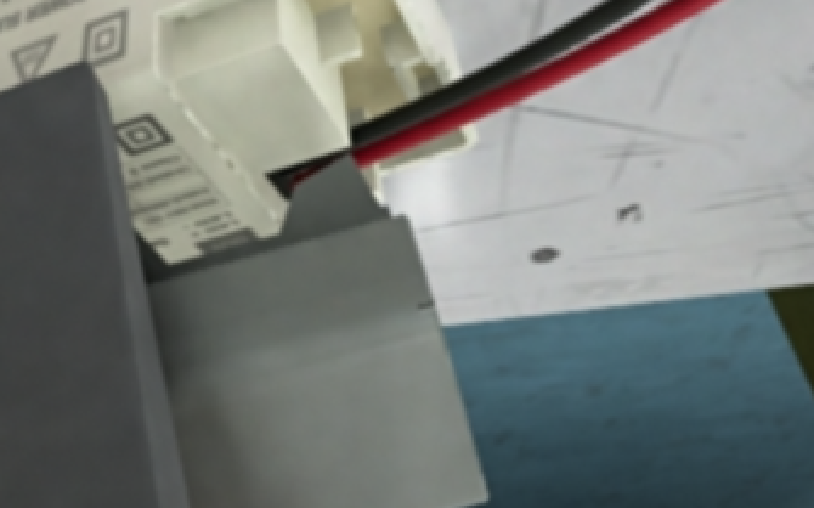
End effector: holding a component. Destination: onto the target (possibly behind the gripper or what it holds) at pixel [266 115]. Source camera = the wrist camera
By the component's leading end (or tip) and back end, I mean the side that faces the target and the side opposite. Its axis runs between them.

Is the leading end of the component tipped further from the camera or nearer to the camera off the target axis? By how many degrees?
2° further
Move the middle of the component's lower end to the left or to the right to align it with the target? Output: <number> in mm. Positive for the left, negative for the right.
0
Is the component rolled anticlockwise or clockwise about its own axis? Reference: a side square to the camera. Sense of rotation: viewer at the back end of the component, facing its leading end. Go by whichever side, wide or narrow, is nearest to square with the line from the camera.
Anticlockwise
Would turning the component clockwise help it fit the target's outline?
No.
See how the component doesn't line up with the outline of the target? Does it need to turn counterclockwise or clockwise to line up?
counterclockwise
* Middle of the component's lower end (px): (276, 287)
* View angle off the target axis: 51°
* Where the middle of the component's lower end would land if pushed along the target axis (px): (264, 118)
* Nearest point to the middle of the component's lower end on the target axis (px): (278, 284)
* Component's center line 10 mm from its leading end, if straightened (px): (283, 390)
